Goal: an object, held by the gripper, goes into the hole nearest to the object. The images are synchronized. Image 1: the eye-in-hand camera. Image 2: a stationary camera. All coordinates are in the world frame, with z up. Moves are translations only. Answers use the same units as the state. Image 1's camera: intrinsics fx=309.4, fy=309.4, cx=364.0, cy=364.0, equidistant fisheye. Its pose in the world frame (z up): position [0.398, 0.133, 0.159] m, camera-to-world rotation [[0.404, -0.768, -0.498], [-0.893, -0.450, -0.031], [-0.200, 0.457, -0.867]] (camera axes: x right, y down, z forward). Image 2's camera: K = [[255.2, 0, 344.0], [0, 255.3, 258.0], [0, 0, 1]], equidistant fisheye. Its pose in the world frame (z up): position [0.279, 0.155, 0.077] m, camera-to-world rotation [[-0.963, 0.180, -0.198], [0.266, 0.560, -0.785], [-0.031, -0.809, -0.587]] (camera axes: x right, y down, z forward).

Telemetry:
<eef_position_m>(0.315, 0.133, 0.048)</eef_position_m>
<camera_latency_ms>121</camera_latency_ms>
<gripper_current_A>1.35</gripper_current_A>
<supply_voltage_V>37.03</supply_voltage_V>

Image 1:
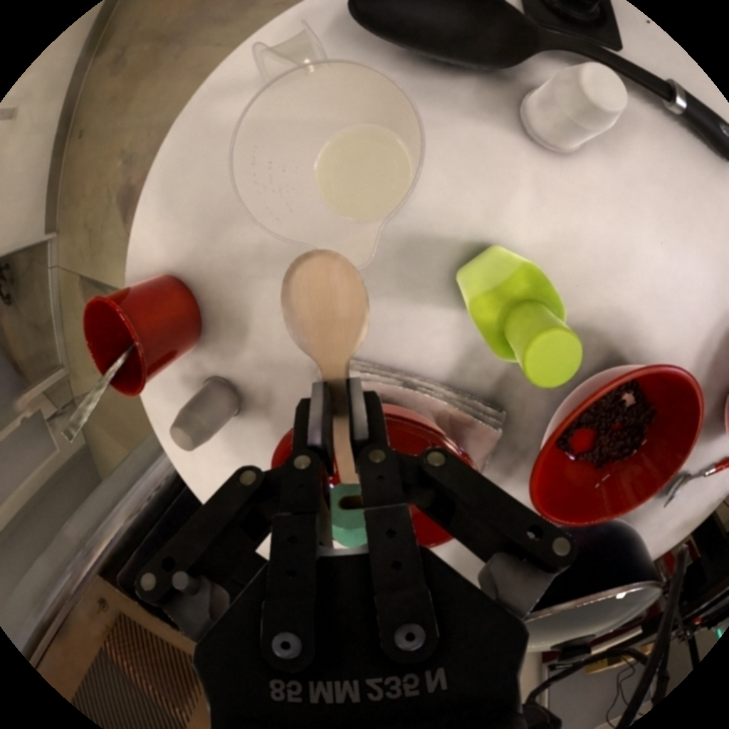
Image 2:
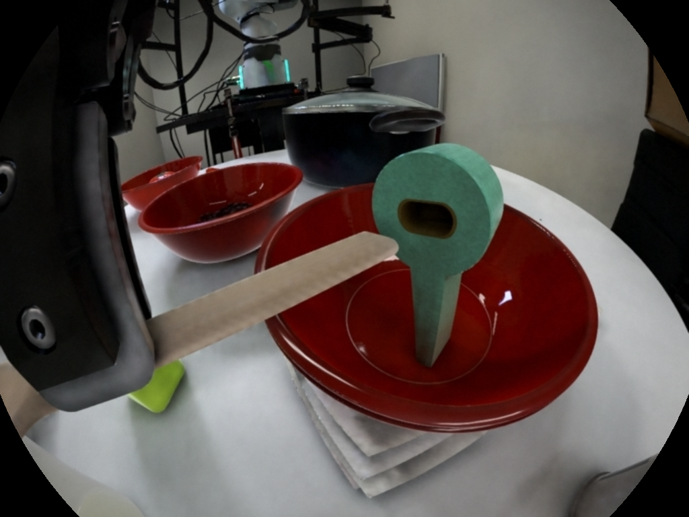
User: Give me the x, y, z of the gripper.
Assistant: (0.315, 0.133, 0.048)
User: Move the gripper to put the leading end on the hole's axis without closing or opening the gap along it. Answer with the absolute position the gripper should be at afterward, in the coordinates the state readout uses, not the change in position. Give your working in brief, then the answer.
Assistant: Now at (0.315, 0.133, 0.048)
Move by (-0.002, 0.002, -0.001)
x: 0.315 - 0.002 = 0.313
y: 0.133 + 0.002 = 0.135
z: 0.048 - 0.001 = 0.047
Final answer: (0.313, 0.135, 0.047)
